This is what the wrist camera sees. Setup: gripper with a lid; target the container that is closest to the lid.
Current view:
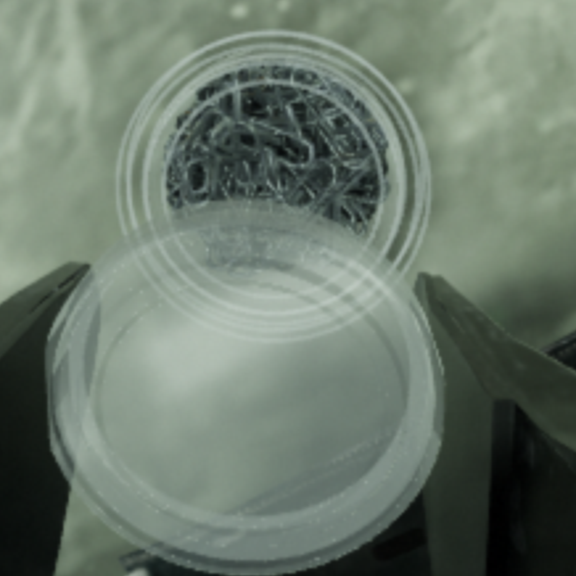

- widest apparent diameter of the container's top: 262 px
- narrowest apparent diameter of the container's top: 254 px
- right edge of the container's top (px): x=404, y=193
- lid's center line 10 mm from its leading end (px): x=240, y=413
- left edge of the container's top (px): x=141, y=191
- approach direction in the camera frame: [0.04, -0.15, 0.99]
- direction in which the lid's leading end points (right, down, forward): [0.04, -0.21, 0.98]
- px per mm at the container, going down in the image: 5.3
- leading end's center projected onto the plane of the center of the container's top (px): x=256, y=314
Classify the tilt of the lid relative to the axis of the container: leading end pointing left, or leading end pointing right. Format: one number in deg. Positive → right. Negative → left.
0
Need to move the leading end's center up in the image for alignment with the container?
yes
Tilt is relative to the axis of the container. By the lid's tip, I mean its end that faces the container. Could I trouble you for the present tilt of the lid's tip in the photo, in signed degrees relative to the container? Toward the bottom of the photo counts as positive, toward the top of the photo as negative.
-4°
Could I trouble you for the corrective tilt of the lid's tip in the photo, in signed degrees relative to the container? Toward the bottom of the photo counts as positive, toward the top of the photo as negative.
+4°
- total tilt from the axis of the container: 4°
